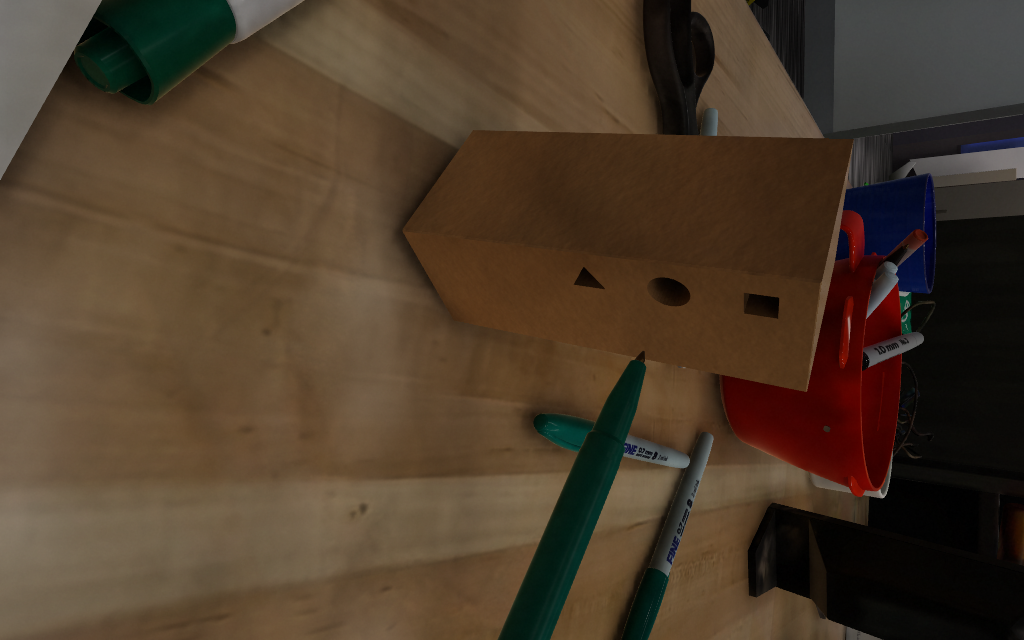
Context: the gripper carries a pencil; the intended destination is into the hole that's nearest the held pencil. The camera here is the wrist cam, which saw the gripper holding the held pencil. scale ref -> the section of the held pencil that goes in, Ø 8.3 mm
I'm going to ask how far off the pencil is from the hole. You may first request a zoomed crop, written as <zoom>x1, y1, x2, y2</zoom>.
<zoom>480, 250, 750, 520</zoom>
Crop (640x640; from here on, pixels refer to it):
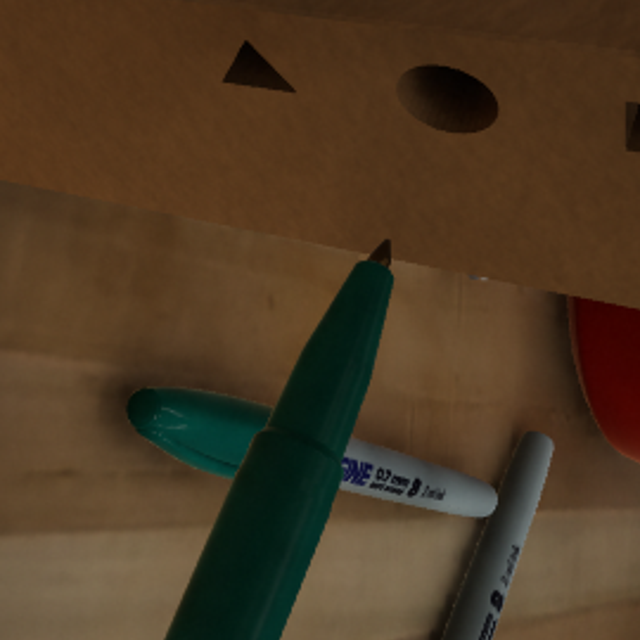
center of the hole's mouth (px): [446, 100]
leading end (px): [388, 240]
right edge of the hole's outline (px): [497, 117]
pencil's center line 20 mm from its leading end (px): [305, 438]
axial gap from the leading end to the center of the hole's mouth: 18.6 mm
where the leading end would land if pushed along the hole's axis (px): [447, 85]
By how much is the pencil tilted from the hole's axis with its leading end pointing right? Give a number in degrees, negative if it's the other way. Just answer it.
+1
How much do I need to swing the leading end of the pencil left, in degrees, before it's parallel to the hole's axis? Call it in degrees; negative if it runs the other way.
+1
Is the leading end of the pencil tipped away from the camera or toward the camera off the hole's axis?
toward
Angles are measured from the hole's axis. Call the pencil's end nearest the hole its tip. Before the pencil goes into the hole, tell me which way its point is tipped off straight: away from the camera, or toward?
Toward
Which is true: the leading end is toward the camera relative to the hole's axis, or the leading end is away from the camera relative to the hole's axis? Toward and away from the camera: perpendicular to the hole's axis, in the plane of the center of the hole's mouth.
toward
